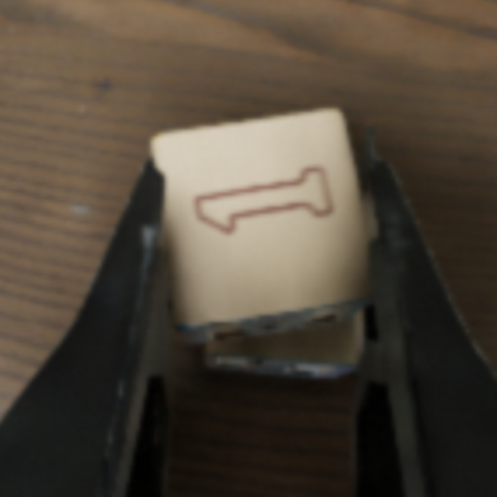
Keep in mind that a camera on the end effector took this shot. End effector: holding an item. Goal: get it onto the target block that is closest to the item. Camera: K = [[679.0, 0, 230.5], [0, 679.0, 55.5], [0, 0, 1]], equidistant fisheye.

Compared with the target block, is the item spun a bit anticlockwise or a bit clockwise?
anticlockwise
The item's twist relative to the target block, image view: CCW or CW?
CCW
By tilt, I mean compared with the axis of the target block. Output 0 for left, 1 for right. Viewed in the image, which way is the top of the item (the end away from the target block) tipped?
0
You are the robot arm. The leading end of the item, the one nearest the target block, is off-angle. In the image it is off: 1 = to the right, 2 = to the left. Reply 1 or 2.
1
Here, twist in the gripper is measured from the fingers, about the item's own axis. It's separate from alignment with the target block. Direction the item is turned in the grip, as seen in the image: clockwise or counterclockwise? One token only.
counterclockwise
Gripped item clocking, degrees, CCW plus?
+10.1°
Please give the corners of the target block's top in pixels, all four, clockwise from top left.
(226, 205), (365, 218), (358, 367), (208, 355)
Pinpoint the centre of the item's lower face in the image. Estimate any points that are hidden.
(259, 254)
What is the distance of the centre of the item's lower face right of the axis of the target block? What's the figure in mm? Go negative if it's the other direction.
-6.5
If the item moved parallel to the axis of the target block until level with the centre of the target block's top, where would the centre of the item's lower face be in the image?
(256, 263)
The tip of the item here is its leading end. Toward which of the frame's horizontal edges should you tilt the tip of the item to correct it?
Toward the bottom edge
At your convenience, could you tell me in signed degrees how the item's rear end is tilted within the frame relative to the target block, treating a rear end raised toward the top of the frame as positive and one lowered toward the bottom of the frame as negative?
-2.9°
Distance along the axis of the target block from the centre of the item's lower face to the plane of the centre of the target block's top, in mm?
Can't tell exactly from nearly end-on: about 0 to 14 mm. A side view would settle it.
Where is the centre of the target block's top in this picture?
(290, 285)
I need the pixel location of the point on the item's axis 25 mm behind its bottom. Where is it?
(262, 221)
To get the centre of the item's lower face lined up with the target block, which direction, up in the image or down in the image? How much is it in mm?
down, 4.7 mm
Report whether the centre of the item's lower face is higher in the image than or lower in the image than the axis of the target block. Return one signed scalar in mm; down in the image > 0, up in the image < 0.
-4.7
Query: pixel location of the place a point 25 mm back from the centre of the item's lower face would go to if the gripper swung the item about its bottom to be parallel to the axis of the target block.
(270, 213)
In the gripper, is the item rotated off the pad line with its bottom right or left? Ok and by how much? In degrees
left, 0.1 degrees
